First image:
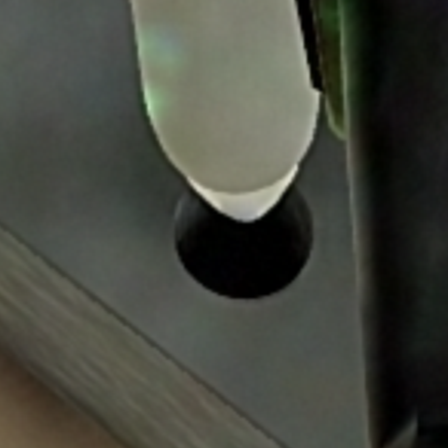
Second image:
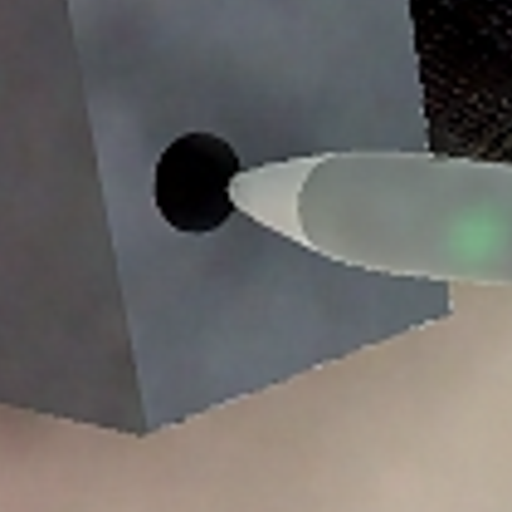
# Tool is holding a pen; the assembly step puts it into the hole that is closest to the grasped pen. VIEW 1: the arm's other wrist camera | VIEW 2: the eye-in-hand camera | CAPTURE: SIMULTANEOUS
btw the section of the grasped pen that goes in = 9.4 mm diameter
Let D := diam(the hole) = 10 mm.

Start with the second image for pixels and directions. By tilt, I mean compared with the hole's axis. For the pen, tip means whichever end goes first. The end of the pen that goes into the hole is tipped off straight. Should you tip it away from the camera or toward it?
toward
